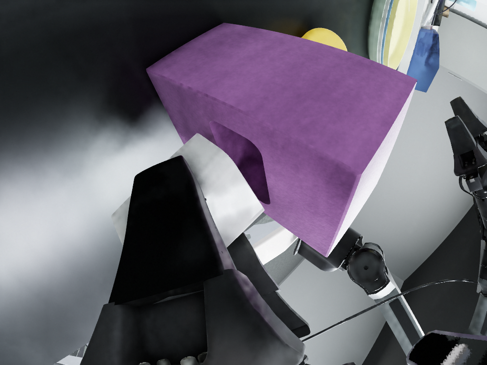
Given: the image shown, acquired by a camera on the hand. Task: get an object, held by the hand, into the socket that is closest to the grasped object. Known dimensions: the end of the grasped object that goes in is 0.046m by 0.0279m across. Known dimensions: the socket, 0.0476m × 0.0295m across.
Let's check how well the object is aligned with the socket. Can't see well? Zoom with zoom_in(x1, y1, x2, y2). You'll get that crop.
zoom_in(180, 60, 360, 240)
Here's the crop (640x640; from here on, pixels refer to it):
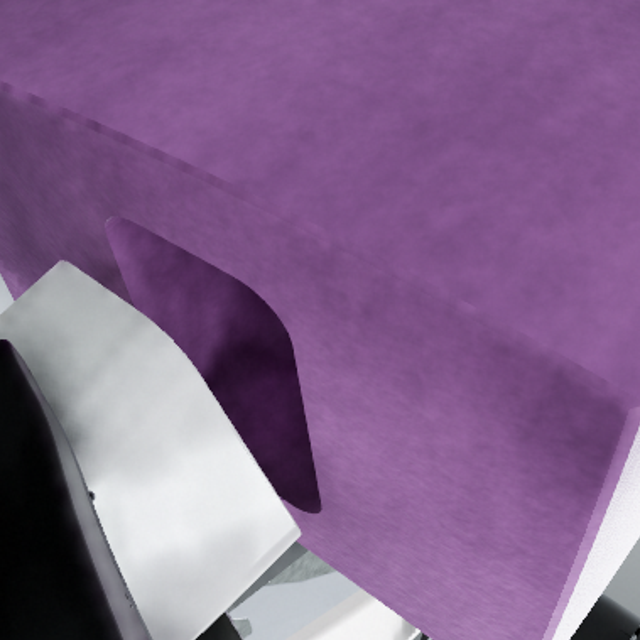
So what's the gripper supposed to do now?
Swing the object's tail end 9 degrees closer to the camera, pivoting on its leading end. Twist it 9 degrees clockwise, as seen from its tail end. Move the object 0.6 mm down in the image. Then guide it straight in.
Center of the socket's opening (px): [220, 380]
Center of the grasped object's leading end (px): [187, 405]
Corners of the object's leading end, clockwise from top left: [46, 244], [177, 335], [313, 548], [194, 449]
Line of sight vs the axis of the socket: 70 degrees
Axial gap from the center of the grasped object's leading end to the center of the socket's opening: 5.3 mm
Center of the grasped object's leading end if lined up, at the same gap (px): [192, 408]
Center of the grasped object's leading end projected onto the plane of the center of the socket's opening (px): [216, 377]
